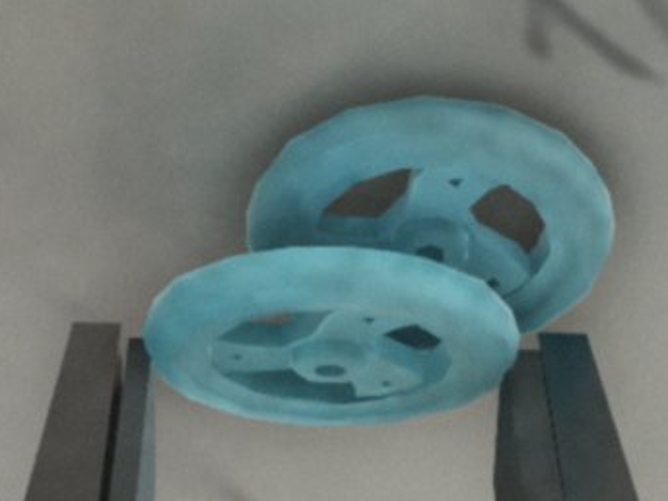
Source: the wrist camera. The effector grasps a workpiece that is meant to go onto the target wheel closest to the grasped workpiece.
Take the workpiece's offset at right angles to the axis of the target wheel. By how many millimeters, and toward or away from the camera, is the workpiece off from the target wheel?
2.1 mm away from the camera.
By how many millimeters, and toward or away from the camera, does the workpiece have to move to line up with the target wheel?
2.1 mm toward the camera.
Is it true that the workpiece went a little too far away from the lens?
Yes
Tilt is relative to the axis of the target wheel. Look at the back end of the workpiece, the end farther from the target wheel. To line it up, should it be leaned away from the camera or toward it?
Toward it
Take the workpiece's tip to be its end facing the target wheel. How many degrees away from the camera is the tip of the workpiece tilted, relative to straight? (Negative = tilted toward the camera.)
-14°
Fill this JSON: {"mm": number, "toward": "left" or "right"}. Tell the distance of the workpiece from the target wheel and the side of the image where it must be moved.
{"mm": 8.1, "toward": "right"}
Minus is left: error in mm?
-8.1 mm
